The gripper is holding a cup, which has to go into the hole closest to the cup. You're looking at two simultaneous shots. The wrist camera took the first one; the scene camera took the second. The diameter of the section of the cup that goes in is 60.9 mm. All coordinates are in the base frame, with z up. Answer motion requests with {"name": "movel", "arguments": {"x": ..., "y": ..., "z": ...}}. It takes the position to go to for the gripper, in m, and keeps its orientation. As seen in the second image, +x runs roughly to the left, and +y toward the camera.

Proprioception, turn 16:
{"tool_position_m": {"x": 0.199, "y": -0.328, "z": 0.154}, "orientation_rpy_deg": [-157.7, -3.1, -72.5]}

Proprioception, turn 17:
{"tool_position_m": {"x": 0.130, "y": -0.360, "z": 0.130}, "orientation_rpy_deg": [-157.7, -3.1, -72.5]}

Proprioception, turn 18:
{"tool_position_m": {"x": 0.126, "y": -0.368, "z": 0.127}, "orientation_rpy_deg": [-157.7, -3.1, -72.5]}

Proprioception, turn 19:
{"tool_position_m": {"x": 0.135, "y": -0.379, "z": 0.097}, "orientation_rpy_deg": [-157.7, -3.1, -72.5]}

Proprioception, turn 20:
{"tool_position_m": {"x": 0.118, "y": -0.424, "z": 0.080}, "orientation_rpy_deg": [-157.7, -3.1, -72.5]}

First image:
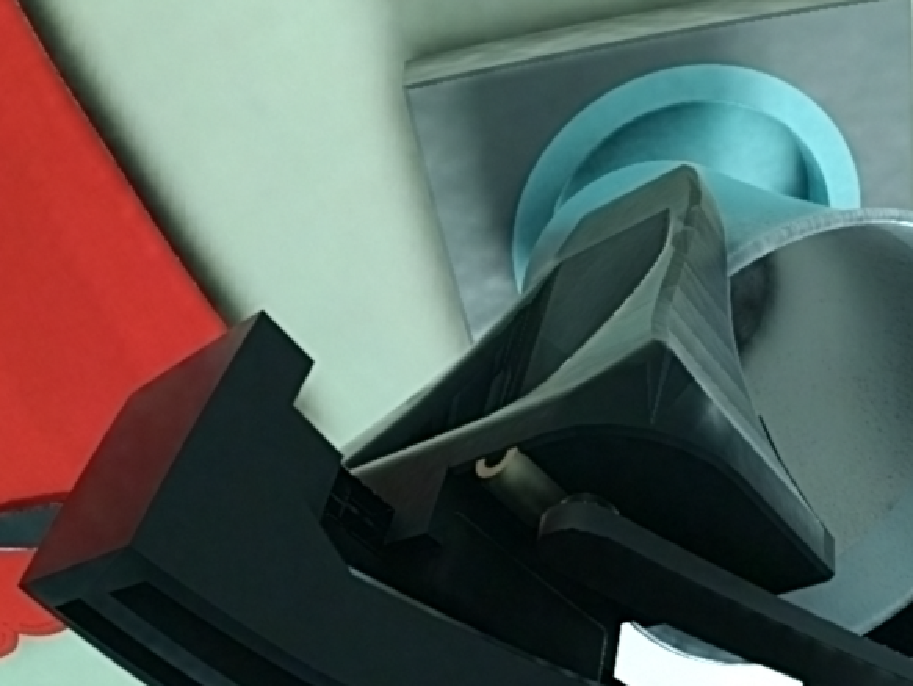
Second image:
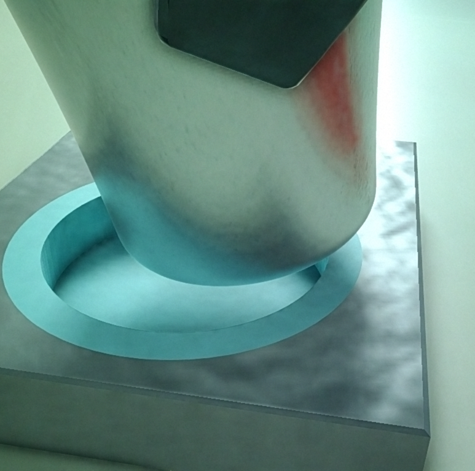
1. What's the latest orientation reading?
[-157.7, -3.1, -72.5]
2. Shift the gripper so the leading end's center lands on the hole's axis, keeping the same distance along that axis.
{"name": "movel", "arguments": {"x": 0.132, "y": -0.420, "z": 0.080}}
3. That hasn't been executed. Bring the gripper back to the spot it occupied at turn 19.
{"name": "movel", "arguments": {"x": 0.135, "y": -0.379, "z": 0.097}}
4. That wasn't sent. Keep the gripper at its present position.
{"name": "movel", "arguments": {"x": 0.118, "y": -0.424, "z": 0.080}}
